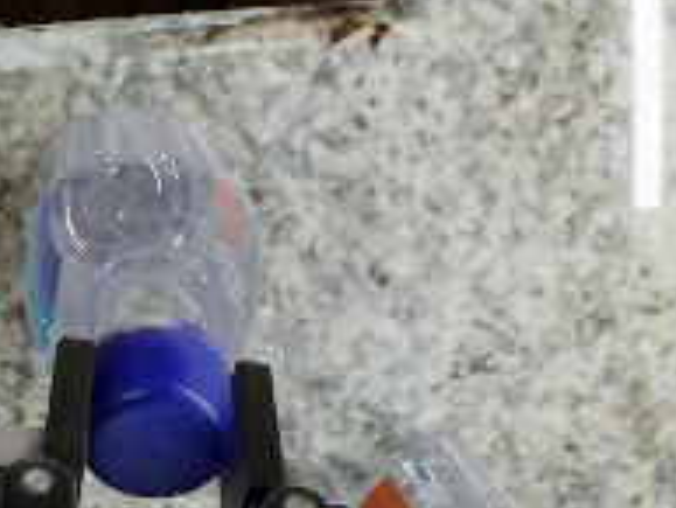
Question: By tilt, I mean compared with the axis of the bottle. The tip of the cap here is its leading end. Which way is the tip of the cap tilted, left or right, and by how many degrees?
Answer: Right, 5 degrees

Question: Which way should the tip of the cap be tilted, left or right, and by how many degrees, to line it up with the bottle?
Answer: Left, 5 degrees

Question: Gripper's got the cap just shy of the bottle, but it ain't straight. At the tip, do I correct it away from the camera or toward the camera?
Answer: Away

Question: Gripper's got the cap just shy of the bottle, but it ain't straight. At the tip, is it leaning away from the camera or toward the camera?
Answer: Toward

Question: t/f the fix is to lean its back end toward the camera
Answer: true

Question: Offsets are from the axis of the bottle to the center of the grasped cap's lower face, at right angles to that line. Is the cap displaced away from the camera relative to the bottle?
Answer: Yes

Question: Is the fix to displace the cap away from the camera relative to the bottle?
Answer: No
